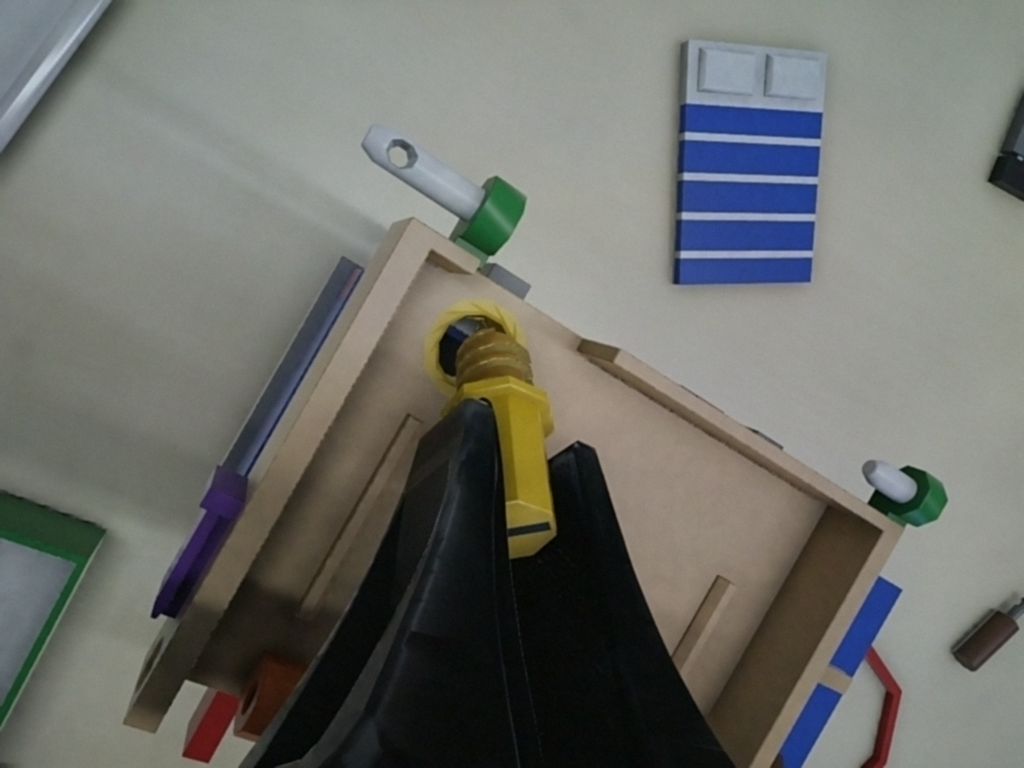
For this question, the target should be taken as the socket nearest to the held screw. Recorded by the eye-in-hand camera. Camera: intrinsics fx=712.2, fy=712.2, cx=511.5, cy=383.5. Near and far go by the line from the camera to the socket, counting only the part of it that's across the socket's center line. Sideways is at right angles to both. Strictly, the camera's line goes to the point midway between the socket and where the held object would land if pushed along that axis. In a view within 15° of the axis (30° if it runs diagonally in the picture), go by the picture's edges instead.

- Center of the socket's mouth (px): (476, 352)
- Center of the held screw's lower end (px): (492, 353)
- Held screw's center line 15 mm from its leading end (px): (496, 396)
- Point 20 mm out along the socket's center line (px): (498, 363)
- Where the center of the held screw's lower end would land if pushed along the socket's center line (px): (481, 348)
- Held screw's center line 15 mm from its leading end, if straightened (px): (510, 361)
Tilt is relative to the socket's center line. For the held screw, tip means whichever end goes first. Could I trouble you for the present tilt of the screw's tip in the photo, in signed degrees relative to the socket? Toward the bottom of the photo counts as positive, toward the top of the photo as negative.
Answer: -35.4°
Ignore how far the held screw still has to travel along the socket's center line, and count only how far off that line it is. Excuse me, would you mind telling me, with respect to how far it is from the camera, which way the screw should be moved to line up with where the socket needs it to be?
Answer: Nearer the camera
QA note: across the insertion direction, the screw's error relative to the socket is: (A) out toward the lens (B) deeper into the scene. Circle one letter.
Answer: B
